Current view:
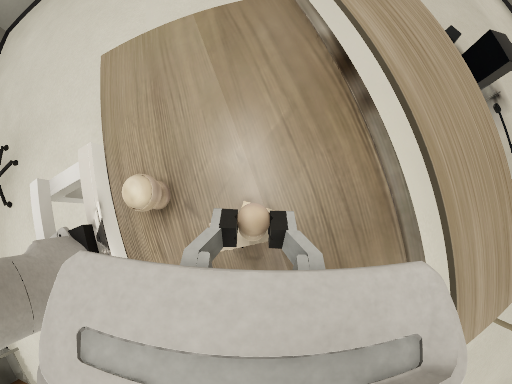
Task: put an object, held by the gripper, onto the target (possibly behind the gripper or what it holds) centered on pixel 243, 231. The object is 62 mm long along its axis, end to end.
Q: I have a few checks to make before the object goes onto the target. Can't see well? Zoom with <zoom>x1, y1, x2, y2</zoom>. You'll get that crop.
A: <zoom>160, 130, 320, 290</zoom>
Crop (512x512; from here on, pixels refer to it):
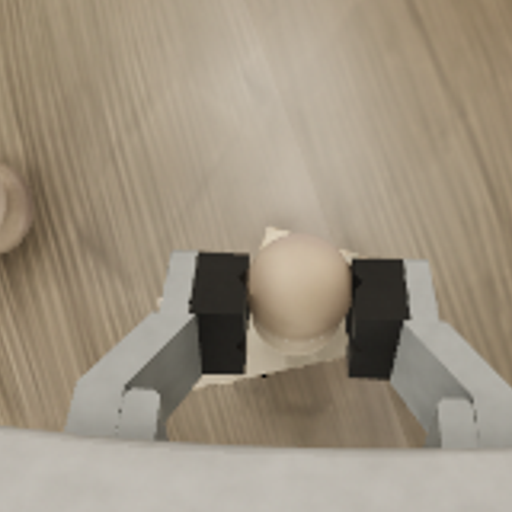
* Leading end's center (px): (295, 310)
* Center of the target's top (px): (266, 324)
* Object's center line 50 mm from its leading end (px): (314, 293)
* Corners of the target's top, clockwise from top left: (156, 297), (357, 251), (380, 348), (178, 392)
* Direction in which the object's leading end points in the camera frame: [-0.09, 0.22, 0.97]
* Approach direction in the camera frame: [0.06, 0.08, 0.99]
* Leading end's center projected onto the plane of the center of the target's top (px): (301, 305)
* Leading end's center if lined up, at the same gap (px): (256, 331)
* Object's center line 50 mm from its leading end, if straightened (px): (275, 328)
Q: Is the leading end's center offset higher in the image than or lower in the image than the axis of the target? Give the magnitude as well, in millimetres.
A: Higher, 5.5 mm
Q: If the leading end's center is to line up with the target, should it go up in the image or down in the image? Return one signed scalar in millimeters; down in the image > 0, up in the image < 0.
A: 5.5
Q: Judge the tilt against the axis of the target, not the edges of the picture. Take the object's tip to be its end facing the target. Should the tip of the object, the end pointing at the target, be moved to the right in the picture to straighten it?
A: Yes
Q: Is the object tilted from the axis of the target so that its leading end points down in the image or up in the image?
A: Down
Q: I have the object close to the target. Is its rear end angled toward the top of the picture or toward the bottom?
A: Top
